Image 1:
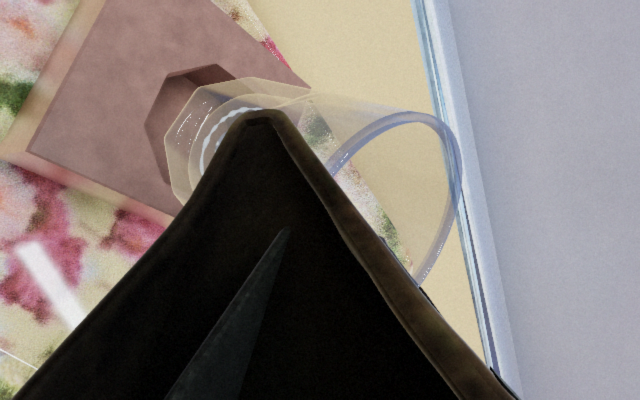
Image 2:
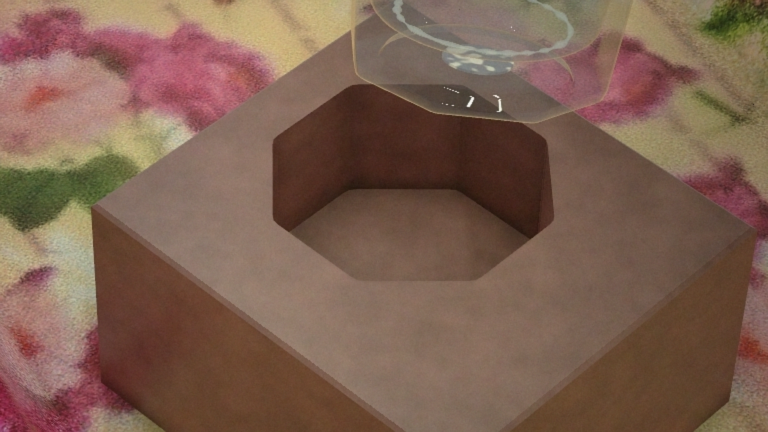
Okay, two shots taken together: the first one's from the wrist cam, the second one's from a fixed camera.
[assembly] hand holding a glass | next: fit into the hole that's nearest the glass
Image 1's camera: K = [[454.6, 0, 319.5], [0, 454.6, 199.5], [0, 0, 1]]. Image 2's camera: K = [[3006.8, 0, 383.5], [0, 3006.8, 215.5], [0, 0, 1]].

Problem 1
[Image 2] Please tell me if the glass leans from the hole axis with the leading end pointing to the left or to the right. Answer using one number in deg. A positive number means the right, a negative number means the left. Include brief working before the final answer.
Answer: Leading end at (475, 71)
10 mm back along its center line: (483, 21)
If it were straight, that would be at (478, 31)
The difference has a component of 4.6 px to the right
At about 5.53 px/mm, that's 4.6 / 5.53 = 0.8 mm
Its tail end leans asin(0.8 / 10) = 5° that way, so its leading end points to the left
Final answer: -5

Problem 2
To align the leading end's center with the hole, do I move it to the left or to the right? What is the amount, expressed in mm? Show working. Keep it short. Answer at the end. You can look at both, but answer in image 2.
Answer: Leading end at (475, 71), hole at (411, 179)
Gap along the axis ≈ 25.0 mm
Pushed straight in, it lands at (469, 169)
Its miss has a component of 56.6 px to the right
Scale that way ≈ 5.31 px/mm
Offset = 56.6 / 5.31 = 10.7 mm
Final answer: left, 10.7 mm

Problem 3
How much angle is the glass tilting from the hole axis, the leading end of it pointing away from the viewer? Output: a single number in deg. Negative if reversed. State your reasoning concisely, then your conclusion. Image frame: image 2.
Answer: Leading end at (475, 71)
10 mm back along its center line: (483, 21)
If it were straight, that would be at (478, 31)
The difference has a component of 13.0 px away from the viewer
At about 3.69 px/mm, that's 13.0 / 3.69 = 3.5 mm
Its tail end leans asin(3.5 / 10) = 20° that way, so its leading end points toward the viewer
Final answer: -20

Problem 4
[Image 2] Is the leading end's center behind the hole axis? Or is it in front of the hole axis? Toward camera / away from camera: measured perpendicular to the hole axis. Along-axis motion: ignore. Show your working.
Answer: Image 2: leading end at (475, 71), hole at (411, 179)
Image 1: leading end at (228, 145), hole at (213, 134)
Let g be the gap along the axis, d the offset away from image 2's camera, and s the offset to the right in image 2
s ≈ 10.7 mm
In image 2 it looks 20.2 mm out along the axis: 0.71 g + 0.7 d - 0.01 s = 20.2
In image 1 it looks 4.5 mm across the axis (down is positive): 1.0 d + 0.09 s = 4.5
Solving: g = 25.1 mm, d = 3.5 mm
Final answer: behind
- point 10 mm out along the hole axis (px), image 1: (227, 132)
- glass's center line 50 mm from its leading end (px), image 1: (324, 204)
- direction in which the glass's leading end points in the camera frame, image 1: [-0.66, -0.40, 0.64]
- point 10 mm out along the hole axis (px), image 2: (413, 141)
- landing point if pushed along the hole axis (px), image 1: (192, 148)
